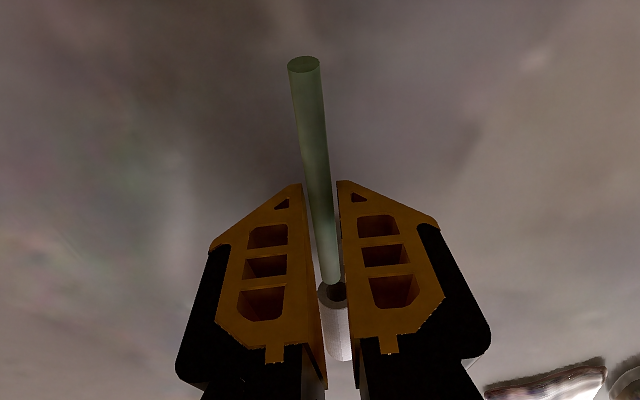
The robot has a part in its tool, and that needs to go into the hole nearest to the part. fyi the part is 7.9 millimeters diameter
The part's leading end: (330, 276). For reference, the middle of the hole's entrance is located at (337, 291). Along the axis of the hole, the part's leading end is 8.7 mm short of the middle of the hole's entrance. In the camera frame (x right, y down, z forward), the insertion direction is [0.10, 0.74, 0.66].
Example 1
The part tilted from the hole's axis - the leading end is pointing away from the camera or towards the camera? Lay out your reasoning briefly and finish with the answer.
If it were straight, the part would be seen about 38° from end-on
It's seen about 32° from end-on
Its rear end leans 38 - 32 = 6° towards the camera, so its leading end points away from the camera
So: Away

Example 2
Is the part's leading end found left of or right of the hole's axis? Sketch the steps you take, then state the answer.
Leading end at (330, 276), hole at (337, 291)
Gap along the axis ≈ 8.7 mm
Pushed straight in, it lands at (332, 288)
Its miss has a component of 4.8 px left
Scale that way ≈ 2.33 px/mm
Offset = 4.8 / 2.33 = 2.1 mm
So: Left

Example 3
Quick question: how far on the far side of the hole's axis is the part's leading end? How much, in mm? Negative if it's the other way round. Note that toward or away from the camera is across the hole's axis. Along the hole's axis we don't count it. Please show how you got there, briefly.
Leading end at (330, 276), hole at (337, 291)
Gap along the axis ≈ 8.7 mm
Pushed straight in, it lands at (332, 288)
Its miss has a component of 3.3 px away from the camera
Scale that way ≈ 1.94 px/mm
Offset = 3.3 / 1.94 = 1.7 mm
So: 1.7

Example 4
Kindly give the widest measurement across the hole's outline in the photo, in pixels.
25

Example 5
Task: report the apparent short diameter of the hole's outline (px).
20

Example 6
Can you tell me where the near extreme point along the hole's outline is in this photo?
(338, 301)

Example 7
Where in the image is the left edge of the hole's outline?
(325, 292)

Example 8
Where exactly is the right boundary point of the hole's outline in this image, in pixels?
(349, 290)

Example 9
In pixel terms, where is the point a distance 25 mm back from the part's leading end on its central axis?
(326, 240)

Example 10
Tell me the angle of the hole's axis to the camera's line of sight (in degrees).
36

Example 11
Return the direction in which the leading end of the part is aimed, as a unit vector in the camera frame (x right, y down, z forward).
[0.09, 0.67, 0.74]

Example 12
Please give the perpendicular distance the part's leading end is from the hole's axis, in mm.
2.7

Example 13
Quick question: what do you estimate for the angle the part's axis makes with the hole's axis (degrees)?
6
